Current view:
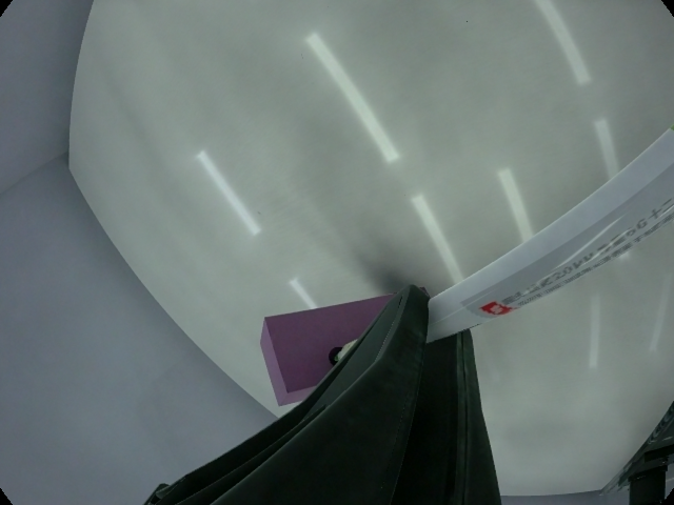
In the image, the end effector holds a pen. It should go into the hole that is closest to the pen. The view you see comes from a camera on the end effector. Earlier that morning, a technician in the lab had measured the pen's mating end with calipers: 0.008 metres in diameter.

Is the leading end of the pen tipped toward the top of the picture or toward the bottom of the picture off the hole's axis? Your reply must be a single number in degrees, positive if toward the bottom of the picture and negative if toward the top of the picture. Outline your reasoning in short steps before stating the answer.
Leading end at [335, 358]
50 mm back along its center line: [403, 333]
If it were straight, that would be at [384, 298]
The difference has a component of 29.9 px toward the bottom of the picture
At about 2.96 px/mm, that's 29.9 / 2.96 = 10.1 mm
Its rear end leans asin(10.1 / 50) = 12° that way, so its leading end points toward the top of the picture
So: -12
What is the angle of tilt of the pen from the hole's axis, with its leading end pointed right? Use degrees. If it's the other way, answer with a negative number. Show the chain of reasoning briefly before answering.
Leading end at [335, 358]
50 mm back along its center line: [403, 333]
If it were straight, that would be at [384, 298]
The difference has a component of 17.2 px right
At about 3.05 px/mm, that's 17.2 / 3.05 = 5.6 mm
Its rear end leans asin(5.6 / 50) = 6° that way, so its leading end points left
So: -6
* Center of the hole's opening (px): [340, 357]
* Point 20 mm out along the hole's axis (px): [355, 339]
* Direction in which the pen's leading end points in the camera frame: [-0.39, 0.46, 0.80]
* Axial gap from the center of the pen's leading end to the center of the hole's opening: 0.6 mm
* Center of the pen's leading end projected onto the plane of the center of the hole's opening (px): [335, 359]
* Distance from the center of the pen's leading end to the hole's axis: 2.4 mm
